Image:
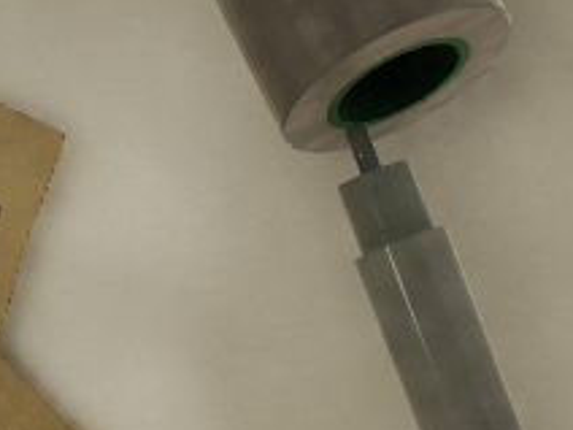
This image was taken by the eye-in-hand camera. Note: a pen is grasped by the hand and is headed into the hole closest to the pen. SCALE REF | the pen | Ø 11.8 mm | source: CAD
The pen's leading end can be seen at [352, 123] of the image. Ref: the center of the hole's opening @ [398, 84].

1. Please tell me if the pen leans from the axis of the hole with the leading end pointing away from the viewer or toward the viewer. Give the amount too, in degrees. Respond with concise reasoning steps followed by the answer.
If it were straight, the pen would be seen about 69° from end-on
It's seen about 81° from end-on
Its rear end leans 81 - 69 = 12° away from the viewer, so its leading end points toward the viewer
Answer: Toward, 12 degrees
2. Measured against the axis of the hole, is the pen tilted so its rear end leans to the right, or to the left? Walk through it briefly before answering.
Leading end at [352, 123]
30 mm back along its center line: [443, 359]
If it were straight, that would be at [468, 345]
The difference has a component of 30.0 px to the left
At about 8.7 px/mm, that's 30.0 / 8.7 = 3.4 mm
Its rear end leans asin(3.4 / 30) = 7° that way, so its leading end points to the right
Answer: Left
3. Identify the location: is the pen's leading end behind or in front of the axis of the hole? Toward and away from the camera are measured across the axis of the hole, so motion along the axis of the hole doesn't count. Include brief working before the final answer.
Leading end at [352, 123], hole at [398, 84]
Gap along the axis ≈ 2.6 mm
Pushed straight in, it lands at [343, 105]
Its miss has a component of 8.2 px toward the viewer
Scale that way ≈ 3.04 px/mm
Offset = 8.2 / 3.04 = 2.7 mm
Answer: In front
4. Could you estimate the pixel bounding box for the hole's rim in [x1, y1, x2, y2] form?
[337, 43, 460, 122]
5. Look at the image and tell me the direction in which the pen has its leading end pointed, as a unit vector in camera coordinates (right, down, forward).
[-0.36, -0.93, 0.07]
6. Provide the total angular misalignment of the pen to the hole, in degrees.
13 degrees
